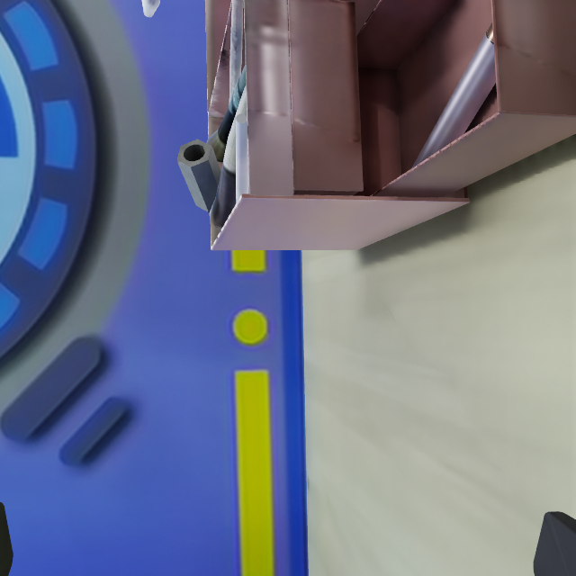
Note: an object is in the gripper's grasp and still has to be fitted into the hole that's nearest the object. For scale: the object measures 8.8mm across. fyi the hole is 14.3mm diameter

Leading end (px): (148, 15)
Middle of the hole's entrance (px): (194, 152)
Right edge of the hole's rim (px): (204, 149)
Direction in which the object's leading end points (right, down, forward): [-0.34, 0.56, 0.75]
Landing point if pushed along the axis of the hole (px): (198, 149)
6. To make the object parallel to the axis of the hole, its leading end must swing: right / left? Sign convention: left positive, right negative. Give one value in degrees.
-28
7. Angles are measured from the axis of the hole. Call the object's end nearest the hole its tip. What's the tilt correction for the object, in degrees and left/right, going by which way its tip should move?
28° right
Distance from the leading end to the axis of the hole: 3 mm
